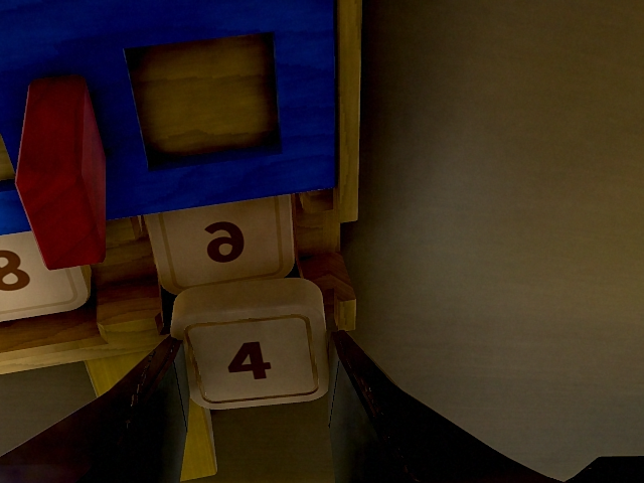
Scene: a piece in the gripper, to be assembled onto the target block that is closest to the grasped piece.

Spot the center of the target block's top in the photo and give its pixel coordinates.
(223, 241)
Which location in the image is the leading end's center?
(254, 331)
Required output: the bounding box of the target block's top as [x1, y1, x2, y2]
[138, 175, 296, 302]
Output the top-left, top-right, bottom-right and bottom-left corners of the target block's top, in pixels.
(138, 196), (290, 175), (296, 280), (163, 302)
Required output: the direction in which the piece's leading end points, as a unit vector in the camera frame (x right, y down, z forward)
[-0.05, -0.65, 0.76]
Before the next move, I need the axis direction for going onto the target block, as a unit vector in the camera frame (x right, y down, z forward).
[-0.20, -0.66, 0.72]
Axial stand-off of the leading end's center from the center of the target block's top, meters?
0.0146 m
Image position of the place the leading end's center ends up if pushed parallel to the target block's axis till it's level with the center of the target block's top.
(244, 279)
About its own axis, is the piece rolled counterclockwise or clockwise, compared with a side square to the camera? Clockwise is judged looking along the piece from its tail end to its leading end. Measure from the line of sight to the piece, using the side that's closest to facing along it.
counterclockwise
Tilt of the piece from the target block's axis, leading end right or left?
right
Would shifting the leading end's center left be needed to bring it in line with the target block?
yes
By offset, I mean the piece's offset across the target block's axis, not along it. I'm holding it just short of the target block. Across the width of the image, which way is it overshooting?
To the right.
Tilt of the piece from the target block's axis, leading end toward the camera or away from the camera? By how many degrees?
away, 2°
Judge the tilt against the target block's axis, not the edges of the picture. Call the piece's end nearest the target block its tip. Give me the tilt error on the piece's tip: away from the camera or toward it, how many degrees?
Away from the camera, 2°
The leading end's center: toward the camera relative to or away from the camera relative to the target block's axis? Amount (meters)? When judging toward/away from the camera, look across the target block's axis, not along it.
away, 0.0115 m
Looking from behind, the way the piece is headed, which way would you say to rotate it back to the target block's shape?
Clockwise.
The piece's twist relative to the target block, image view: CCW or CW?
CCW
